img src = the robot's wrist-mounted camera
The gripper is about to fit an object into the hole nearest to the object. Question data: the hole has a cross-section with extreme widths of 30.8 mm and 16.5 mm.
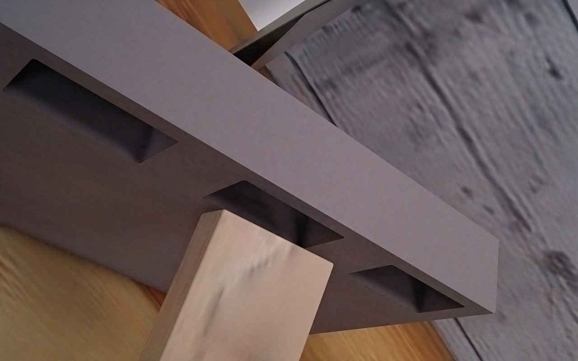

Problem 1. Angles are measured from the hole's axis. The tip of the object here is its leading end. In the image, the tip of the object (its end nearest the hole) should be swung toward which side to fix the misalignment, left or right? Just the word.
left

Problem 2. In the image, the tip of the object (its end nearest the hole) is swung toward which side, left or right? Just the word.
right

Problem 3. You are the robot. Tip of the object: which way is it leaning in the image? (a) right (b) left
a

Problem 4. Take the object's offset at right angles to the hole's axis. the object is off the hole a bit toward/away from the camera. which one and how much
toward, 2 mm

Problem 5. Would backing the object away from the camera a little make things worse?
No

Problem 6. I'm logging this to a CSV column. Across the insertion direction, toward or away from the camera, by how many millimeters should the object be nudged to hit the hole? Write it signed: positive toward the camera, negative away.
-2

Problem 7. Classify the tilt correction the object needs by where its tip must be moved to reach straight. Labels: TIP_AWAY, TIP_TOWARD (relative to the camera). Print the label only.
TIP_AWAY

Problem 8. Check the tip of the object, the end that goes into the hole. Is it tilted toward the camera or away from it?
Toward the camera
